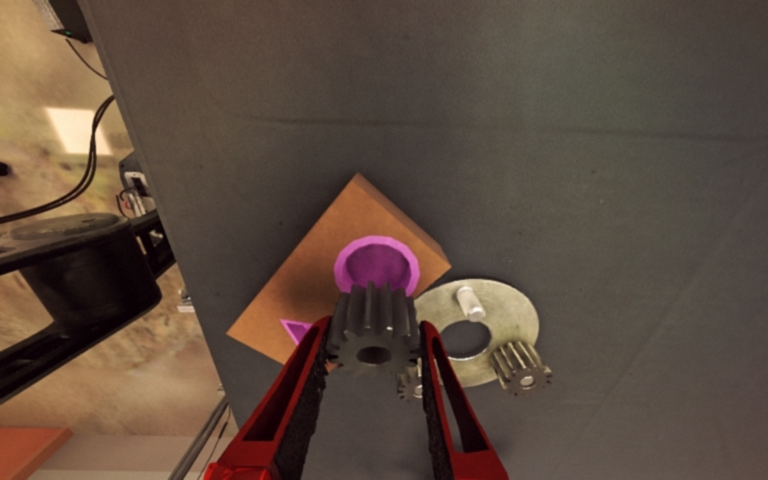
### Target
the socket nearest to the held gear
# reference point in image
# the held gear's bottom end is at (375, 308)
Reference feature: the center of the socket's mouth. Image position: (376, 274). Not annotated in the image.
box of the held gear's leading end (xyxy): [336, 280, 415, 332]
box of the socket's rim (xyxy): [342, 243, 411, 302]
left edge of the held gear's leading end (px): (335, 307)
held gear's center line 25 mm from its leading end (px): (374, 355)
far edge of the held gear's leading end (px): (374, 332)
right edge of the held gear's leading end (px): (415, 310)
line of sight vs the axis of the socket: 33°
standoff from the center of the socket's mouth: 33.3 mm

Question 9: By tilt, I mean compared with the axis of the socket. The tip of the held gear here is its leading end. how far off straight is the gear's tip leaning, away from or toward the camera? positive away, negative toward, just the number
-11°

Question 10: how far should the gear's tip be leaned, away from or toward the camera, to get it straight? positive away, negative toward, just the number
+11°
